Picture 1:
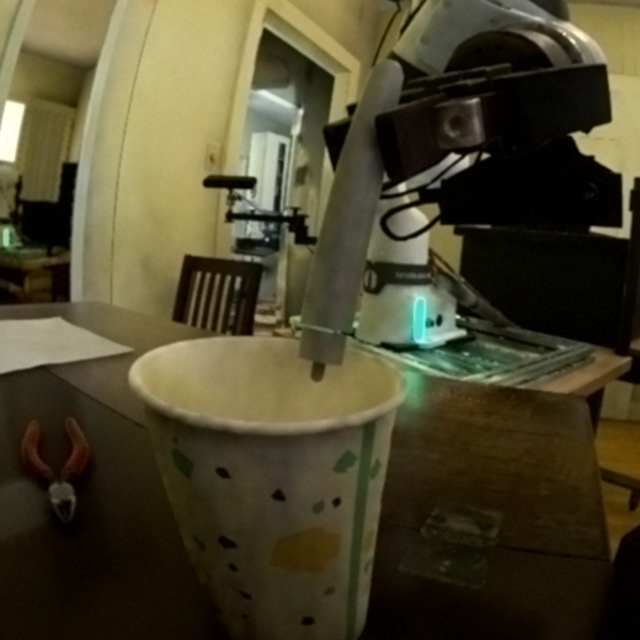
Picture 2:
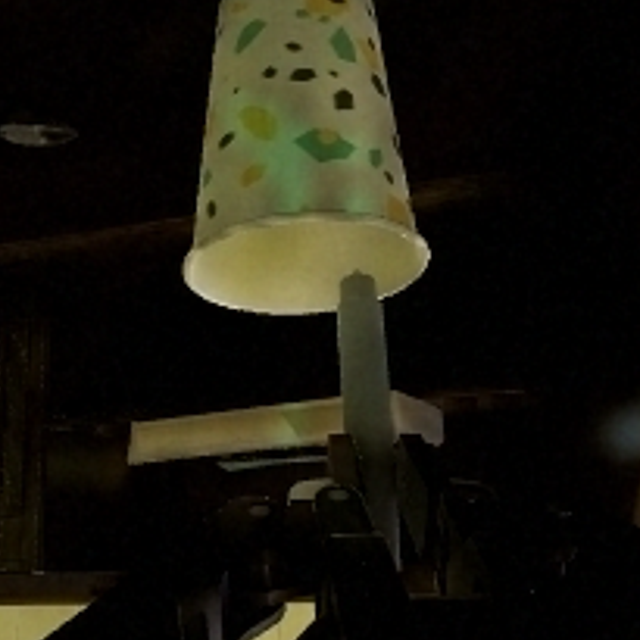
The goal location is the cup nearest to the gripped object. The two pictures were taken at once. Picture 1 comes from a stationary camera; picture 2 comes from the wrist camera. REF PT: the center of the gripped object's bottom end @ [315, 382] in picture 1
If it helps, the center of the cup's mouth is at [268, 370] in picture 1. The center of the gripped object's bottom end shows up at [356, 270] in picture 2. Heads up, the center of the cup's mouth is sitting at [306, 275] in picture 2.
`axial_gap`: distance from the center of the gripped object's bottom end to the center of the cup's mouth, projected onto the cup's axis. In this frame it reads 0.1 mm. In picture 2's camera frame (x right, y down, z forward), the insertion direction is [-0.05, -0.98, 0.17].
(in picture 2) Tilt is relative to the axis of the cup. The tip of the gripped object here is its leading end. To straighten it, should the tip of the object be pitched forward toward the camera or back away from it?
The tip should be pitched forward toward the camera.
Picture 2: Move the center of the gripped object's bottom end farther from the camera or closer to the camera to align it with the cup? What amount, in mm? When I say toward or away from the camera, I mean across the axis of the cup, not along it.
1.5 mm farther
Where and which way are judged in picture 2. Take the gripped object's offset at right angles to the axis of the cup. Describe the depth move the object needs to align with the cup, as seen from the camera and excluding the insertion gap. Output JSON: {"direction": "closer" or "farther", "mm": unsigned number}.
{"direction": "farther", "mm": 1.5}
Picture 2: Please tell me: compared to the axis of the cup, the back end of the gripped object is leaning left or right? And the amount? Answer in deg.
1° left
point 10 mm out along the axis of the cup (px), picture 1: [268, 339]
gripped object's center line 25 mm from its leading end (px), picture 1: [330, 299]
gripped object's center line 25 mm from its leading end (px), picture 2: [360, 329]
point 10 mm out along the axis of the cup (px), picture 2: [308, 301]
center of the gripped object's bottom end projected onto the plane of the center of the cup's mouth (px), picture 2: [356, 270]
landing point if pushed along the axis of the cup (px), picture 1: [315, 382]
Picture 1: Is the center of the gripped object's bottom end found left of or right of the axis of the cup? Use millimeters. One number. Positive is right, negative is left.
14.6
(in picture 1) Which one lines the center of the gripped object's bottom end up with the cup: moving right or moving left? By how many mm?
14.6 mm left
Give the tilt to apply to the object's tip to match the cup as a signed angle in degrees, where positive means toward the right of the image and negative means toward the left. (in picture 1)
+9°
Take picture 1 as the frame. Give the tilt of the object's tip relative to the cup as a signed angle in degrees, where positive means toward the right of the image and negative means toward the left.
-9°
